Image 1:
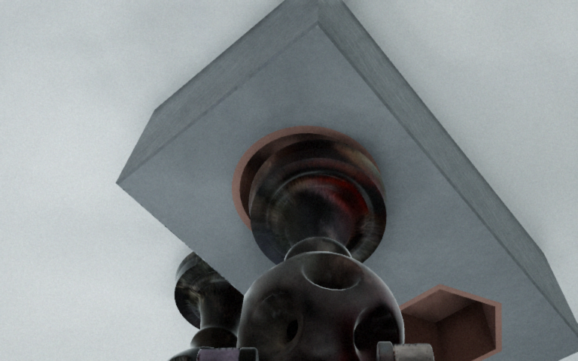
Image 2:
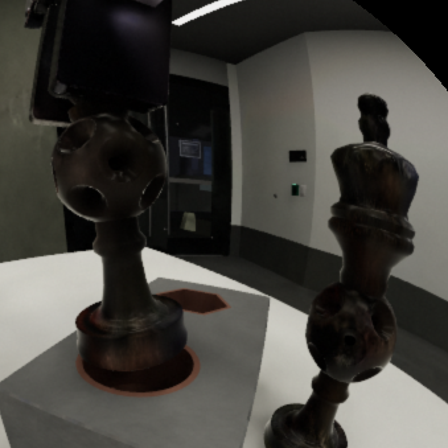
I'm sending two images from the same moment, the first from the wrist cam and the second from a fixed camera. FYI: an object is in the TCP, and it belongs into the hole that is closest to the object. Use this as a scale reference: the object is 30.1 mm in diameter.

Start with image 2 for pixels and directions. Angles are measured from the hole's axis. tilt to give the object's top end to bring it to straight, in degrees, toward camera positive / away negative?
-2°
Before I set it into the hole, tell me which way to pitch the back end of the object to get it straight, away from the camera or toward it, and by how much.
Away from the camera by 2°
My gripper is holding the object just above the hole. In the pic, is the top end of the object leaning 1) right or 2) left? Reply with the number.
2
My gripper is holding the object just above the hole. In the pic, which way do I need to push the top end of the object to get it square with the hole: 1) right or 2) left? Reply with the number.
1
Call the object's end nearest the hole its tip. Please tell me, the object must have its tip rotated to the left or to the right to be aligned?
To the left.
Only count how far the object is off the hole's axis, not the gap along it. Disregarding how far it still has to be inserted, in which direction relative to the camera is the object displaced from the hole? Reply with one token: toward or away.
away
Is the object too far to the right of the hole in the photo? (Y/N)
N
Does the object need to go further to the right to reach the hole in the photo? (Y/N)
Y
